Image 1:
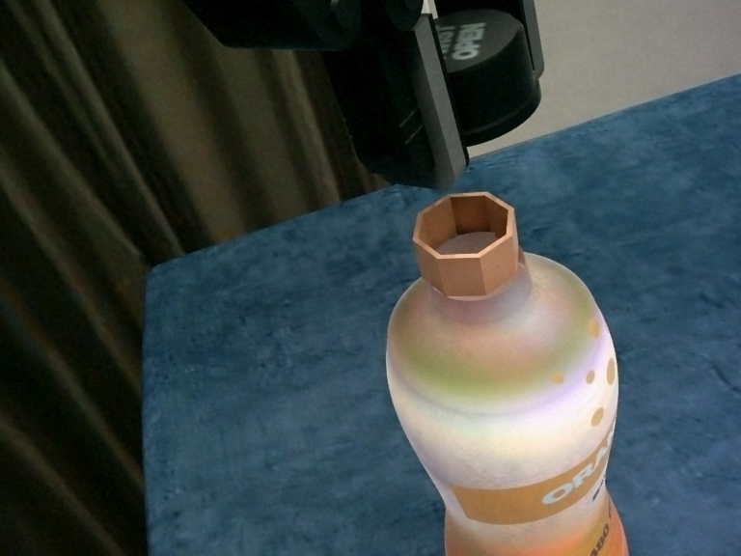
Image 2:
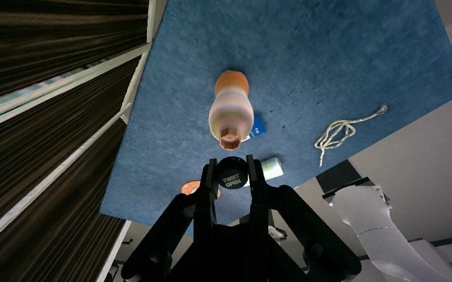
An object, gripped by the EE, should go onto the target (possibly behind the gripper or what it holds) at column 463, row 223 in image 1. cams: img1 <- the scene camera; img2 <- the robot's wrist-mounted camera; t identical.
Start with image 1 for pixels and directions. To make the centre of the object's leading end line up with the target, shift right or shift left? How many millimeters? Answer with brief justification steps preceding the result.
Leading end at [469, 108], target at [463, 223]
Gap along the axis ≈ 35.1 mm
Pushed straight on, it lands at [487, 224]
Its miss has a component of 23.6 px right
Scale that way ≈ 3.92 px/mm
Offset = 23.6 / 3.92 = 6.0 mm
Answer: 6.0 mm left

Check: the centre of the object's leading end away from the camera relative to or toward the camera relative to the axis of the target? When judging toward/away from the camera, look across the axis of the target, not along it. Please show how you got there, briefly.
Image 1: leading end at [469, 108], target at [463, 223]
Image 2: leading end at [232, 167], target at [230, 142]
Let g be the gap along the axis, d the offset away from image 1's camera, and s the offset to the right in image 1
s ≈ 6.0 mm
In image 1 it looks 25.6 mm out along the axis: 0.77 g + 0.64 d - 0.01 s = 25.6
In image 2 it looks 27.3 mm out along the axis: 0.66 g - 0.5 d + 0.56 s = 27.3
Solving: g = 34.9 mm, d = -1.9 mm
Answer: toward

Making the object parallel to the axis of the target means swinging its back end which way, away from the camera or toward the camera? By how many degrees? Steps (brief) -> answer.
Leading end at [469, 108]
10 mm back along its center line: [459, 69]
If it were straight, that would be at [463, 69]
The difference has a component of 1.5 px away from the camera
At about 2.31 px/mm, that's 1.5 / 2.31 = 0.6 mm
Its back end leans asin(0.6 / 10) = 3° that way, so its leading end points toward the camera
Answer: 3° toward

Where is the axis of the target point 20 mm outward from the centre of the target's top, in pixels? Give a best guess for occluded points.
[451, 161]

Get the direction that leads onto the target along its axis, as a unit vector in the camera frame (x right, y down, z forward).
[0.21, 0.71, 0.67]

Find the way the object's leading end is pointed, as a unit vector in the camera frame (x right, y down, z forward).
[0.29, 0.74, 0.61]

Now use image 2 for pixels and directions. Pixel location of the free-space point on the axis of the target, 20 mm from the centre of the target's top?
[230, 154]

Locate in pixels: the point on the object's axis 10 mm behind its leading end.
[232, 174]

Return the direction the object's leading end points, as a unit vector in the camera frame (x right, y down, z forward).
[0.03, -0.56, 0.82]

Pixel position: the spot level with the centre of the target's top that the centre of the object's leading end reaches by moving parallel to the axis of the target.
[232, 146]

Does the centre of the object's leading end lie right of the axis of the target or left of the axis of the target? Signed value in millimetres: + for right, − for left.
+2.6

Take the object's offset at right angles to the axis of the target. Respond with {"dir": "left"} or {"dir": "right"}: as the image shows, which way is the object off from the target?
{"dir": "right"}

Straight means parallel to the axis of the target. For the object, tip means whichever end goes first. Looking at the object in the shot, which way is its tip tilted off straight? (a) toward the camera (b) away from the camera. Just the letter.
b

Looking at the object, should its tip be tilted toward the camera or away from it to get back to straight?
toward
